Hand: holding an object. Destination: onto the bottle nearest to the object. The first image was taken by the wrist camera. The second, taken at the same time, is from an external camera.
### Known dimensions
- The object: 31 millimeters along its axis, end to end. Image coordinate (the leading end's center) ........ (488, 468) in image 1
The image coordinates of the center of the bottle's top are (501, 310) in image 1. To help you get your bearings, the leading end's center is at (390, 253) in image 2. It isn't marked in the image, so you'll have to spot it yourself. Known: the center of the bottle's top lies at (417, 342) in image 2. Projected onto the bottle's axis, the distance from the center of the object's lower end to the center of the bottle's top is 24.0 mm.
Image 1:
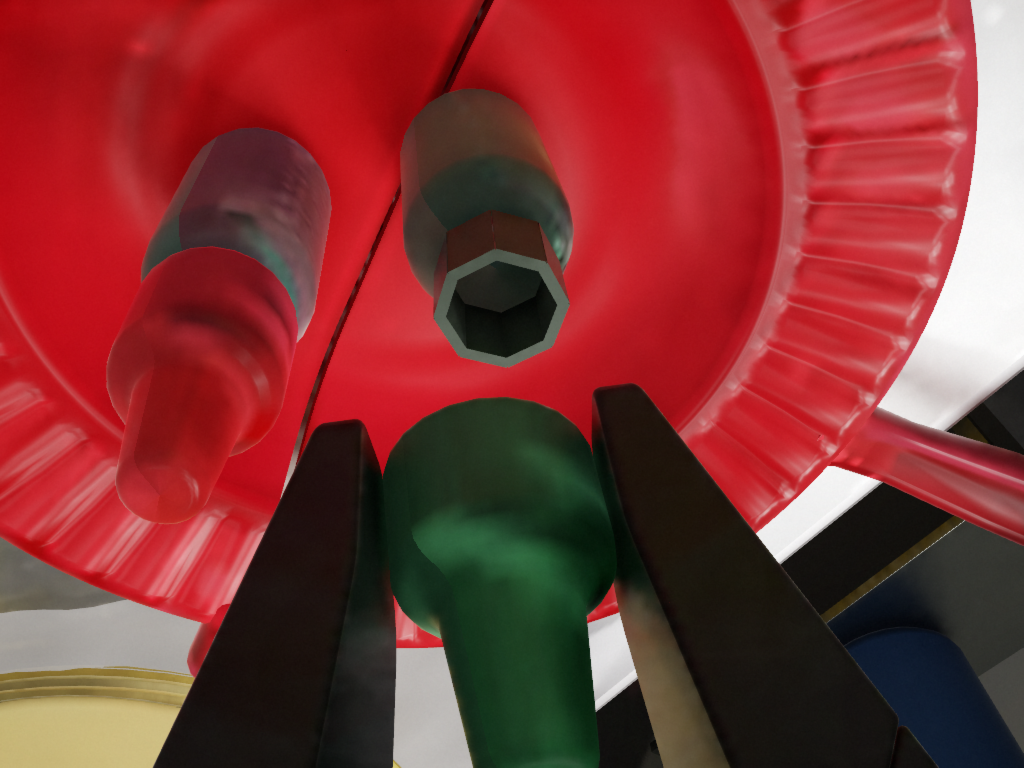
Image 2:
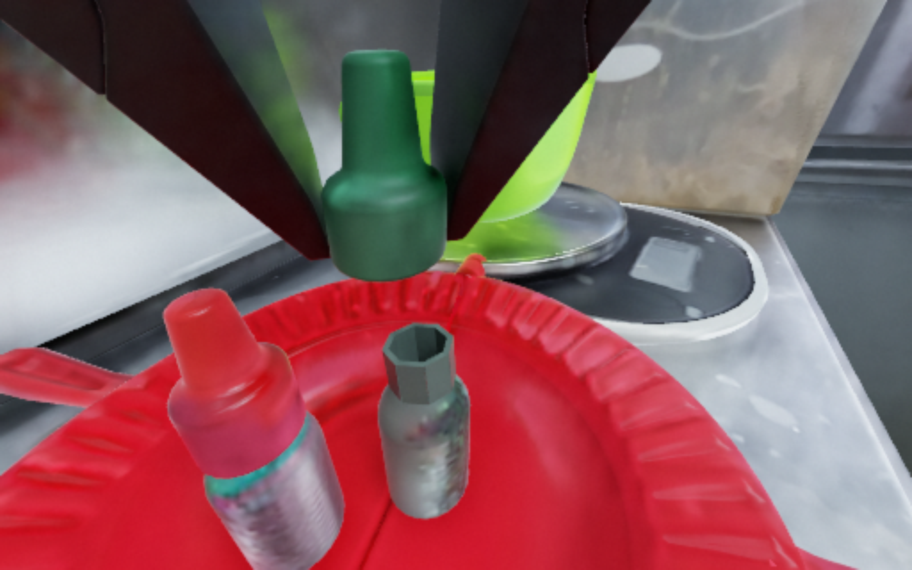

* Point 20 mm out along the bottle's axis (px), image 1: (513, 411)
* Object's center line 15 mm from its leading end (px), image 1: (500, 598)
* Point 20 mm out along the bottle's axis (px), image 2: (407, 262)
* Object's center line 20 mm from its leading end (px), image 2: (375, 136)
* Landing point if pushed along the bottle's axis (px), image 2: (406, 355)
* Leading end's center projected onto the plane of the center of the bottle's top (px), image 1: (478, 339)
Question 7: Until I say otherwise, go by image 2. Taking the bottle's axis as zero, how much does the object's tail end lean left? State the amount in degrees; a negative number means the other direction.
-1.2
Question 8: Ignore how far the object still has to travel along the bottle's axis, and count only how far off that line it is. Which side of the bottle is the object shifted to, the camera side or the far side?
The camera side, 3.7 mm.
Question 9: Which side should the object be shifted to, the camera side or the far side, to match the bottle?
The far side, 3.7 mm.
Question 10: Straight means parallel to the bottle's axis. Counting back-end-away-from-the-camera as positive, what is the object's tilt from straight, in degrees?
-6.4 degrees
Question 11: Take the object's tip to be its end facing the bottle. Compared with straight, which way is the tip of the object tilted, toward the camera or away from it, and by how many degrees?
Away from the camera, 6.4°
